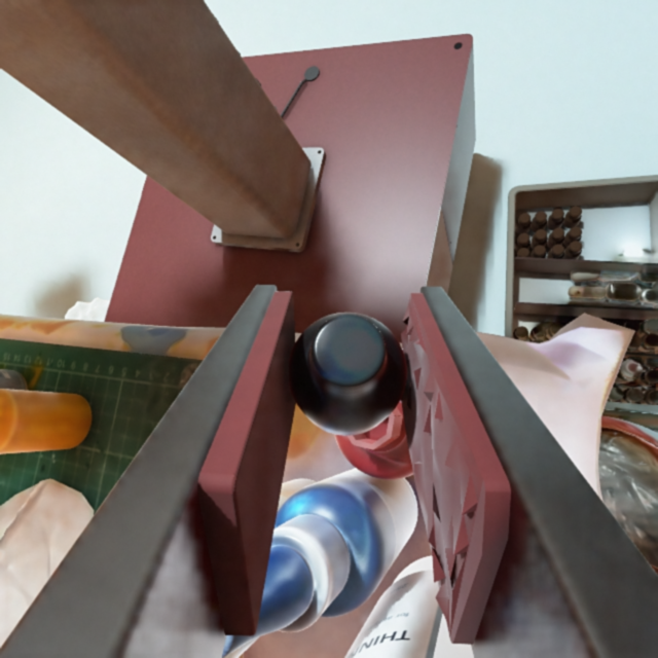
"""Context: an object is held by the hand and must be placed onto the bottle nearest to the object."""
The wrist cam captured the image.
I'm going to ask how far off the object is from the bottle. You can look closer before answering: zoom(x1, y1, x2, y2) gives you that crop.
zoom(170, 210, 520, 560)
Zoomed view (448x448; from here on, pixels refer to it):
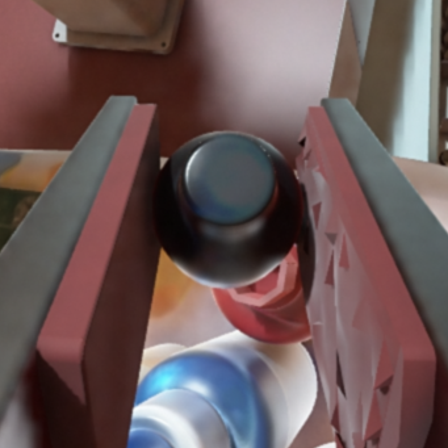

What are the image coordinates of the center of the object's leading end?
(225, 221)

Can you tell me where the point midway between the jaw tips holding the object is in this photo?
(226, 174)

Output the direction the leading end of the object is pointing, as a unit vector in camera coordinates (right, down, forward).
[0.03, 0.27, 0.96]

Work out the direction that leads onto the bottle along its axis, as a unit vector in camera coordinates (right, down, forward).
[0.34, 0.20, 0.92]

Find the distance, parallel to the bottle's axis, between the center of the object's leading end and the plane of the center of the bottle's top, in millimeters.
Can't tell exactly from nearly end-on: roughly 28 to 41 mm. A side view would help.

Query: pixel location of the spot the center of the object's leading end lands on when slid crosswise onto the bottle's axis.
(190, 269)

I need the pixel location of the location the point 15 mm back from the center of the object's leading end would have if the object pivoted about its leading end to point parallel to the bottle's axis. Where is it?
(188, 211)

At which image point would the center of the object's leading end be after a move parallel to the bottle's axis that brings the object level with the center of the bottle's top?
(277, 236)

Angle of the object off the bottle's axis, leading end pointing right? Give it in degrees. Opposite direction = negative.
-18

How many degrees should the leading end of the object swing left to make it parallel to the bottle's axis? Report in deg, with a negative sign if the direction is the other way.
-18

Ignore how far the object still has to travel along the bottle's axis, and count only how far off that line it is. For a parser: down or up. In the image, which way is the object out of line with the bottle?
up

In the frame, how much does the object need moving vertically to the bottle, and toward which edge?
6.9 mm, toward the bottom edge

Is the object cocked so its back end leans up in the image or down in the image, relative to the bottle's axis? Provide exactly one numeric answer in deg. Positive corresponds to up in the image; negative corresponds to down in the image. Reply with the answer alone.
4

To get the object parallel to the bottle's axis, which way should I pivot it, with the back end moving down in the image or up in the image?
Down

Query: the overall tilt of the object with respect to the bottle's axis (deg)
18
